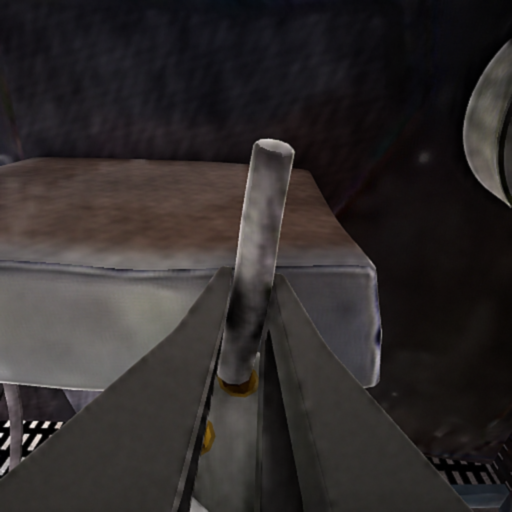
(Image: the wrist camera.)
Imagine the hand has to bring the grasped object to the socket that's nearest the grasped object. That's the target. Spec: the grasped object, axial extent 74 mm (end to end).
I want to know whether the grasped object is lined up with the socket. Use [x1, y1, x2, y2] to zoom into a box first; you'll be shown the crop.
[110, 282, 340, 512]
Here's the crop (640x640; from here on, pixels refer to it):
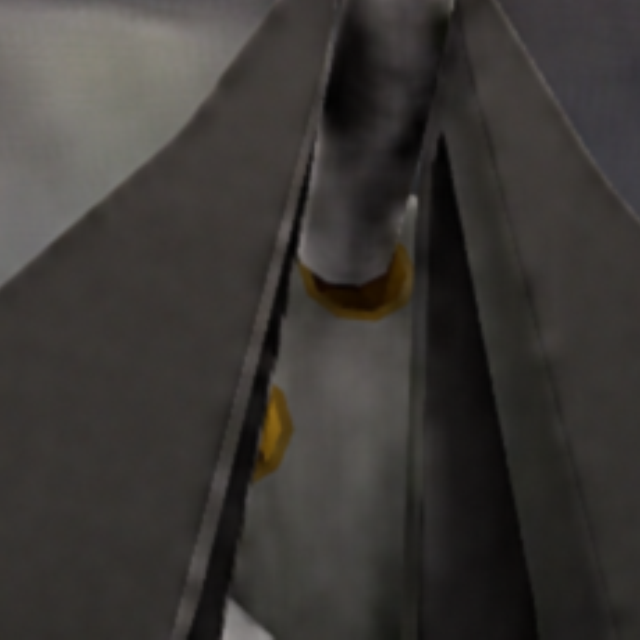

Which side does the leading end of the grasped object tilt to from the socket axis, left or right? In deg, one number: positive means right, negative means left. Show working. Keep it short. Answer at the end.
Leading end at [343, 246]
30 mm back along its center line: [381, 60]
If it were straight, that would be at [384, 62]
The difference has a component of 2.6 px left
At about 10.37 px/mm, that's 2.6 / 10.37 = 0.3 mm
Its back end leans asin(0.3 / 30) = 1° that way, so its leading end points right
So: 1

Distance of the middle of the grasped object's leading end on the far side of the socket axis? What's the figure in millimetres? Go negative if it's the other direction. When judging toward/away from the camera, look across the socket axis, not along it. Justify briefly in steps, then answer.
Leading end at [343, 246], socket at [357, 270]
Gap along the axis ≈ 15.4 mm
Pushed straight in, it lands at [327, 319]
Its miss has a component of 54.9 px closer to the camera
Scale that way ≈ 7.08 px/mm
Offset = 54.9 / 7.08 = 7.8 mm
So: -7.8
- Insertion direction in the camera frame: [-0.17, 0.78, 0.60]
